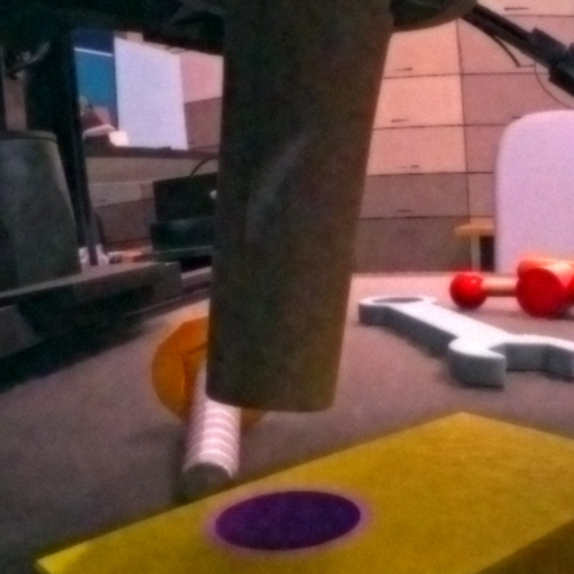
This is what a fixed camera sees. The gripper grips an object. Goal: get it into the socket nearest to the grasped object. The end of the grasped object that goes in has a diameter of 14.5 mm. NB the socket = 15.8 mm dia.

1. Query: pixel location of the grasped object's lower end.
(269, 400)
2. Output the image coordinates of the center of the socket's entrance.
(287, 518)
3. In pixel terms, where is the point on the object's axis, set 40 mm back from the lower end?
(306, 33)
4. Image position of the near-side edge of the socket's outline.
(290, 549)
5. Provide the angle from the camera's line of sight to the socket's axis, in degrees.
67°
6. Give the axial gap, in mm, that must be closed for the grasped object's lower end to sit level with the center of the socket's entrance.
12 mm
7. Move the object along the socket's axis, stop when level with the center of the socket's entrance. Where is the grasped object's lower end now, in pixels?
(279, 506)
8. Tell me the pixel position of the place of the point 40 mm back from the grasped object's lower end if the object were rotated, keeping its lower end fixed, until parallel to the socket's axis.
(235, 24)
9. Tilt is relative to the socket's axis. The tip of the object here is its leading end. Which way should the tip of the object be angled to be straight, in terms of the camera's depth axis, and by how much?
Away from the camera, 5°
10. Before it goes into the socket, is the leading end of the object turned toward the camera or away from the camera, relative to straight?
toward
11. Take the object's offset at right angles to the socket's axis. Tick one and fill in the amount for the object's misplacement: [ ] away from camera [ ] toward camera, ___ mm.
Away from camera, 3 mm
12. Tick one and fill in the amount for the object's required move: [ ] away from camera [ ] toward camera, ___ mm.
Toward camera, 3 mm
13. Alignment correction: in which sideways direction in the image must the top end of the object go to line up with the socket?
Left
